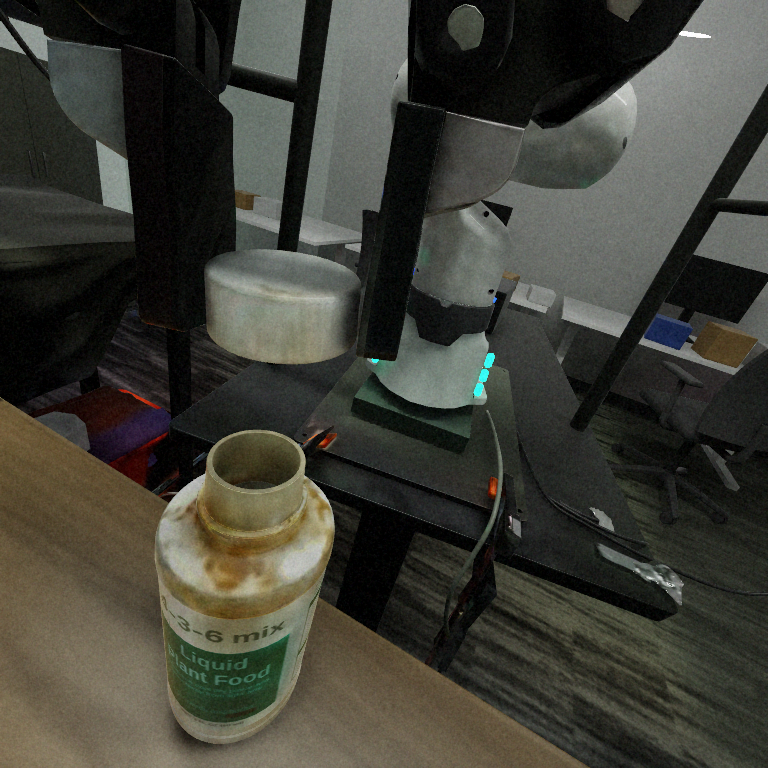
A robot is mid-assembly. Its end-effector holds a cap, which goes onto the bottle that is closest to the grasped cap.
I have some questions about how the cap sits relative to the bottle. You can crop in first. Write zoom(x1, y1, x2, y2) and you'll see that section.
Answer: zoom(120, 270, 470, 620)
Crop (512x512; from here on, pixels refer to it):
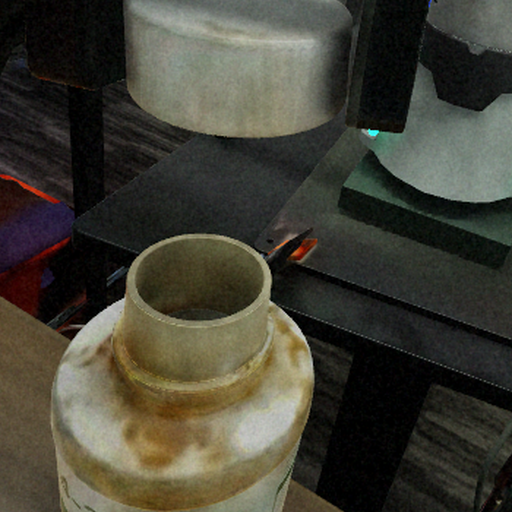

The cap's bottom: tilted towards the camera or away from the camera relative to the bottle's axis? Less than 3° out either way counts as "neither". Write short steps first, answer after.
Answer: Bottom at [241, 86]
10 mm back along its center line: [244, 11]
If it were straight, that would be at [250, 10]
The difference has a component of 1.0 px towards the camera
At about 2.3 px/mm, that's 1.0 / 2.3 = 0.4 mm
Its upper end leans asin(0.4 / 10) = 2° that way, so its bottom points away from the camera
So: neither

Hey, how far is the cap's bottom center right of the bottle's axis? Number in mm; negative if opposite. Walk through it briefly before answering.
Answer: Bottom at [241, 86], bottle at [202, 274]
Gap along the axis ≈ 32.0 mm
Pushed straight on, it lands at [221, 275]
Its miss has a component of 19.4 px right
Scale that way ≈ 6.7 px/mm
Offset = 19.4 / 6.7 = 2.9 mm
So: 2.9

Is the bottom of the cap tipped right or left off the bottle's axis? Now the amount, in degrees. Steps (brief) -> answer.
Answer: Bottom at [241, 86]
10 mm back along its center line: [244, 11]
If it were straight, that would be at [250, 10]
The difference has a component of 5.8 px left
At about 8.63 px/mm, that's 5.8 / 8.63 = 0.7 mm
Its upper end leans asin(0.7 / 10) = 4° that way, so its bottom points right
So: Right, 4°

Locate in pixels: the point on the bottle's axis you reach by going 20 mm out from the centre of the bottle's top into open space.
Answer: [211, 164]
